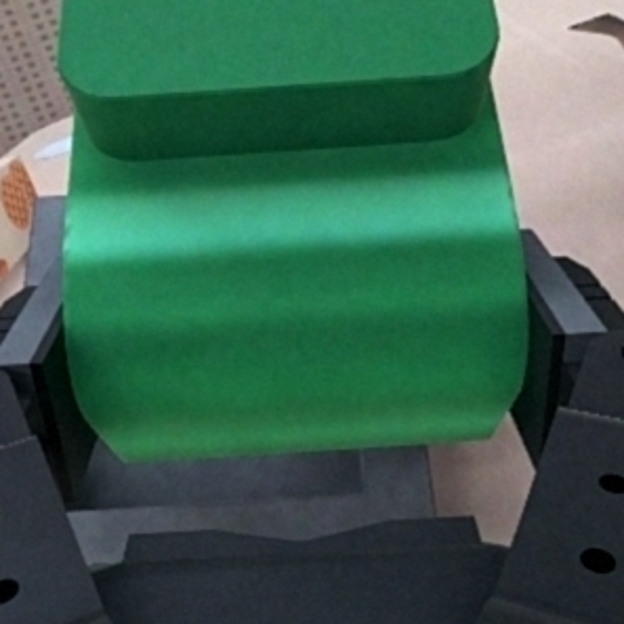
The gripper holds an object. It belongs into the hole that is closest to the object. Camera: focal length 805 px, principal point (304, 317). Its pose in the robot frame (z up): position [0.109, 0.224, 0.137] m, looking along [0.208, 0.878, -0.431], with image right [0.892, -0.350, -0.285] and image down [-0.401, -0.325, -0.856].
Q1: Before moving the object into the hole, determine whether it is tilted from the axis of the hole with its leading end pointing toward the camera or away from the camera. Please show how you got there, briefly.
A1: Leading end at (297, 287)
50 mm back along its center line: (281, 106)
If it were straight, that would be at (290, 89)
The difference has a component of 15.0 px toward the camera
At about 5.87 px/mm, that's 15.0 / 5.87 = 2.6 mm
Its back end leans asin(2.6 / 50) = 3° that way, so its leading end points away from the camera
=> Away
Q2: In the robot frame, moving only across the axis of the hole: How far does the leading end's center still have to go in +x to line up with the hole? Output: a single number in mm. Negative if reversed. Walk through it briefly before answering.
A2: Move right ≈ -19.1 mm, along [0.95, -0.24, -0.19]
Move away from the camera ≈ 5.0 mm, along [0.30, 0.75, 0.58]
x: -19.1 × 0.95 + 5.0 × 0.3 = -16.6 mm
=> -16.6
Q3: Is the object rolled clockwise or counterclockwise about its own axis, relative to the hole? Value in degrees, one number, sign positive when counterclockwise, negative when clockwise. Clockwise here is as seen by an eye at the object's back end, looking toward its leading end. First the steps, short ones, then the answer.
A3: Across its leading end, its midline runs from (129, 298) to (466, 275)
Matched to the hole, that would run from (129, 299) to (466, 275)
So it's rolled about 0°
=> 0
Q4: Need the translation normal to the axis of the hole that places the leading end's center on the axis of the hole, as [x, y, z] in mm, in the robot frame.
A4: [-16.7, 8.3, 6.4]
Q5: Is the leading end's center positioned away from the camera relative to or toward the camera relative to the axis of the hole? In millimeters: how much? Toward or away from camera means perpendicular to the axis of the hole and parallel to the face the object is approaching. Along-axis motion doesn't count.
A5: Toward, 5.0 mm
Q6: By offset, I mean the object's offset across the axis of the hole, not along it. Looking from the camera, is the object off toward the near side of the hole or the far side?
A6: Near side
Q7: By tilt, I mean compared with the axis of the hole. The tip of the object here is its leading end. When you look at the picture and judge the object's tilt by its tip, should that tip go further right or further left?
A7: The tip should go further left.
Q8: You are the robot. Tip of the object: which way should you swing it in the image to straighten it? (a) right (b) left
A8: b
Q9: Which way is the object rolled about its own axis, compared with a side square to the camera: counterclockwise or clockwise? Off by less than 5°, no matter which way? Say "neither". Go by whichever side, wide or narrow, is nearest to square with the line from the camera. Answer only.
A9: neither
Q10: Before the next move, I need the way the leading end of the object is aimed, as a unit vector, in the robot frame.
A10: [0.05, 0.64, -0.76]
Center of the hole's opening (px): (212, 362)
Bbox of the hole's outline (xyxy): [58, 236, 368, 512]
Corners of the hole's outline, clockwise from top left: (80, 251), (342, 236), (368, 493), (58, 512)
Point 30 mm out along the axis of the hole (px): (195, 295)
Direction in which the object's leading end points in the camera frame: [0.03, 0.43, 0.90]
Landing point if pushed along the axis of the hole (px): (300, 369)
